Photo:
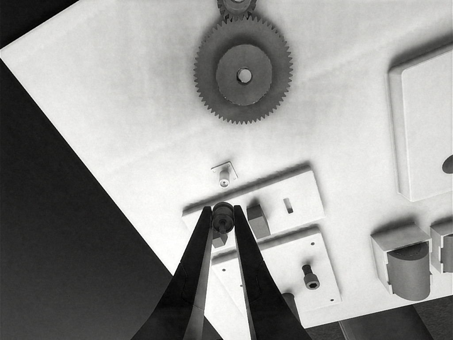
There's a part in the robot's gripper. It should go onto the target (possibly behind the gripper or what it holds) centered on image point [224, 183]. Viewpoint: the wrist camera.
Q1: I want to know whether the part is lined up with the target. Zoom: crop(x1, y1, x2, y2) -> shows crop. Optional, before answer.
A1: crop(180, 160, 280, 260)
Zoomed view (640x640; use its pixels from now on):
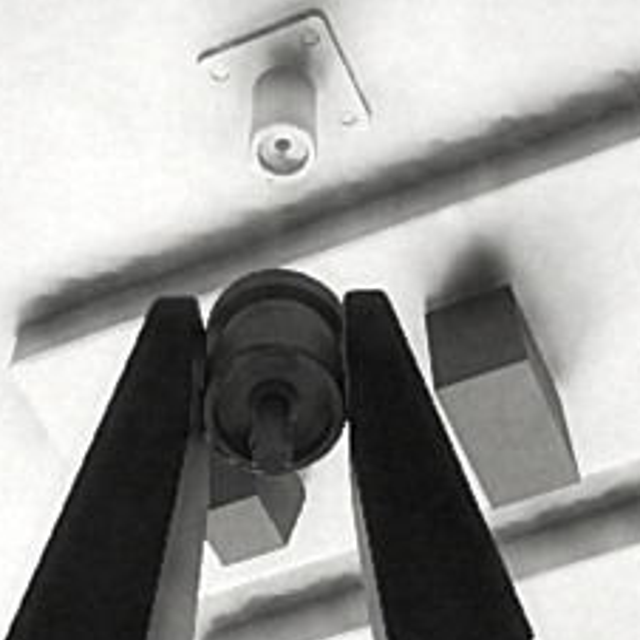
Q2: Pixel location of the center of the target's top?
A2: [282, 153]
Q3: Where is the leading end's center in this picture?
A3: [278, 332]
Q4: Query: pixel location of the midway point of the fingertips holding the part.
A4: [260, 314]
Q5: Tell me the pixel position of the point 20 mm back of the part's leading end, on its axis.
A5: [271, 442]
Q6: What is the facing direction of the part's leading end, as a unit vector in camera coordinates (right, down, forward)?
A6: [0.02, -0.29, 0.96]
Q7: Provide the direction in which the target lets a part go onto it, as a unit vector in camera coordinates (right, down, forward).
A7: [0.01, -0.44, 0.90]
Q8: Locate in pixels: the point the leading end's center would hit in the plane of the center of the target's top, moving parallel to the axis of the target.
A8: [282, 182]
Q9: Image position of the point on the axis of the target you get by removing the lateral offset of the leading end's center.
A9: [278, 300]
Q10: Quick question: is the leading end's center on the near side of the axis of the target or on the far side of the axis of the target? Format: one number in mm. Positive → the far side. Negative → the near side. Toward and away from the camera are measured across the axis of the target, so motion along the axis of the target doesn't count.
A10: 4.0
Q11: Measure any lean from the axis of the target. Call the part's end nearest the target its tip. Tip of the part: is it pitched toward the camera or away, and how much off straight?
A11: Away, 9°
